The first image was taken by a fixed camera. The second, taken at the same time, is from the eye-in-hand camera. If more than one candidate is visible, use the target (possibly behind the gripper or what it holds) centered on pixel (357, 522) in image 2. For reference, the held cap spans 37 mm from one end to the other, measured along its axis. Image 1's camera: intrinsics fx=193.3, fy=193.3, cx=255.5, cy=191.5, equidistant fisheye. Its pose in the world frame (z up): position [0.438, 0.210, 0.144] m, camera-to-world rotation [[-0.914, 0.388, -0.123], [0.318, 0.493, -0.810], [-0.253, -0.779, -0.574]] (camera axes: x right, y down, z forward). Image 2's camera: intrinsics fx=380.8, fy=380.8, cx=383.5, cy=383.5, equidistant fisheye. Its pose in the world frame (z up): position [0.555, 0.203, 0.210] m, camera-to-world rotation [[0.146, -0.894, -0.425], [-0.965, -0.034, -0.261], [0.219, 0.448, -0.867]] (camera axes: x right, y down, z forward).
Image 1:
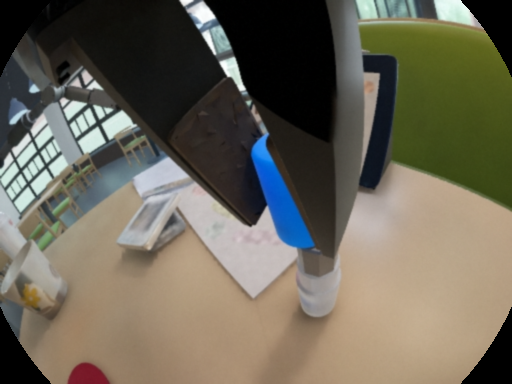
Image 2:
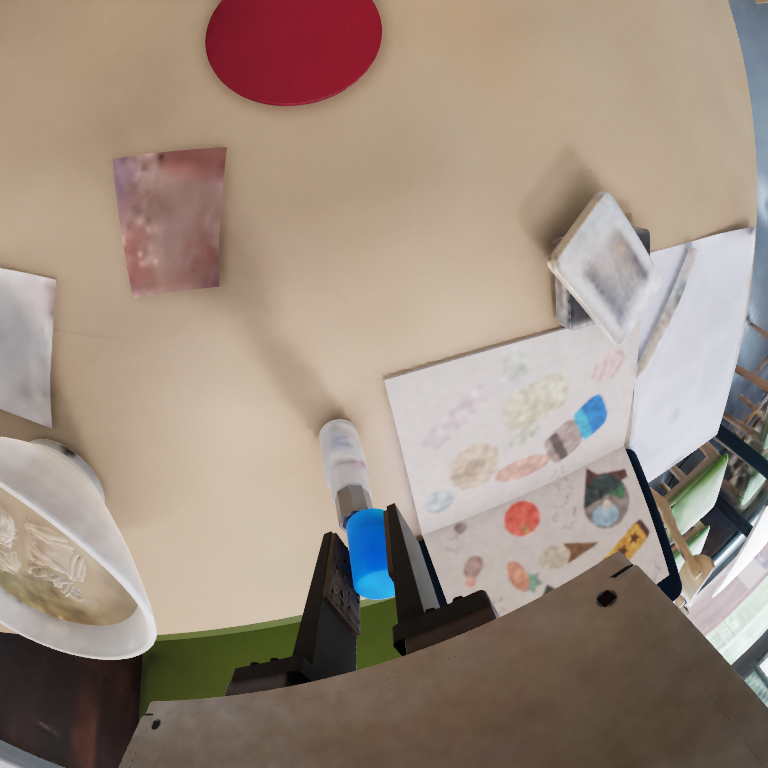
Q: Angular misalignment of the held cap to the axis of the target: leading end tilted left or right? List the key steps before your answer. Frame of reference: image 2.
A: Leading end at (370, 525)
30 mm back along its center line: (379, 572)
If it were straight, that would be at (383, 573)
The difference has a component of 3.6 px left
At about 2.29 px/mm, that's 3.6 / 2.29 = 1.6 mm
Its back end leans asin(1.6 / 30) = 3° that way, so its leading end points right
Final answer: Right

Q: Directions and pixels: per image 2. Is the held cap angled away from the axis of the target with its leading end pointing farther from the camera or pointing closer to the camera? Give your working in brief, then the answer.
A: If it were straight, the held cap would be seen about 49° from end-on
It's seen about 46° from end-on
Its back end leans 49 - 46 = 3° closer to the camera, so its leading end points farther from the camera
Final answer: Farther

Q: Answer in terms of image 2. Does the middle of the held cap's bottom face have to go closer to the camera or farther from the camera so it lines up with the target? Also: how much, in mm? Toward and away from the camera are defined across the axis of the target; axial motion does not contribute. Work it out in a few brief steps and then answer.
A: Image 2: leading end at (370, 525), target at (357, 522)
Image 1: leading end at (304, 223), target at (317, 235)
Let g be the gap along the axis, d the offset away from image 2's camera, and s the offset to the right in image 2
s ≈ 5.8 mm
In image 2 it looks 2.7 mm out along the axis: 0.75 g + 0.66 d - 0.01 s = 2.7
In image 1 it looks -5.2 mm across the axis (right is positive): 0.7 d - 0.72 s = -5.2
Solving: g = 5.0 mm, d = -1.5 mm
Final answer: Farther, 1.5 mm

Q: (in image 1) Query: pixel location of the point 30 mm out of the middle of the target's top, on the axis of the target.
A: (313, 174)

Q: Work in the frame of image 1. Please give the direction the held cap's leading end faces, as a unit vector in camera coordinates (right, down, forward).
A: [0.26, 0.73, 0.63]

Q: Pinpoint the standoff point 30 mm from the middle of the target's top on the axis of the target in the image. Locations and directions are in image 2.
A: (369, 570)

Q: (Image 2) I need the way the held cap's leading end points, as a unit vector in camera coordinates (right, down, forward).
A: [-0.16, -0.41, 0.90]

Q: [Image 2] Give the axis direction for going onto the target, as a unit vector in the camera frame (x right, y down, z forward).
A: [-0.22, -0.45, 0.87]

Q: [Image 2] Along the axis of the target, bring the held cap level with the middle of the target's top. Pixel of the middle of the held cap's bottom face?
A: (368, 518)

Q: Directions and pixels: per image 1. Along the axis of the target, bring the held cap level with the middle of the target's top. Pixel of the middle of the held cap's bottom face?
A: (305, 231)
